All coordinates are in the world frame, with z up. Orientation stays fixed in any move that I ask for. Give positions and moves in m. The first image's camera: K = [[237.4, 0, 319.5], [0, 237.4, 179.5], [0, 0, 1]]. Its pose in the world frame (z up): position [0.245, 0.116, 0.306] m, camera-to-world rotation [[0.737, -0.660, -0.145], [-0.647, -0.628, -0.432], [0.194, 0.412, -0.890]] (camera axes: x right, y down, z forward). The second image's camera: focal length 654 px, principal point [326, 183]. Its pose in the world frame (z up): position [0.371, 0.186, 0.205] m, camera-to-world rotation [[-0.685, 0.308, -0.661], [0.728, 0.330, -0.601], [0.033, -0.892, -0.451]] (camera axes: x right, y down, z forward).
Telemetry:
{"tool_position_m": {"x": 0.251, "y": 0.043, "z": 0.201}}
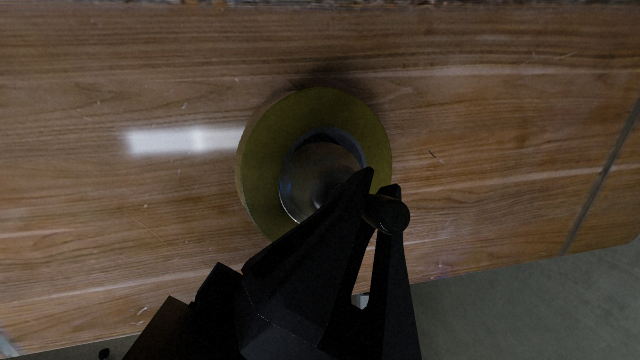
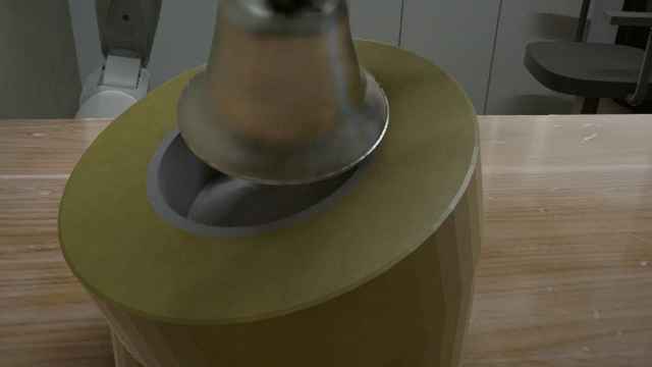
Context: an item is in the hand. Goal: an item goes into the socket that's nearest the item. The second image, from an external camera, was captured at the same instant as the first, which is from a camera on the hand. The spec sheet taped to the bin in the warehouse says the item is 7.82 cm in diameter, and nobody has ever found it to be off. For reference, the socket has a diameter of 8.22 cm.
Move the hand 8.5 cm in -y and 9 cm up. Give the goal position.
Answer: {"x": 0.251, "y": -0.042, "z": 0.291}
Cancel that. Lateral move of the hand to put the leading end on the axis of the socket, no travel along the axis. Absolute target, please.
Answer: {"x": 0.263, "y": 0.040, "z": 0.197}
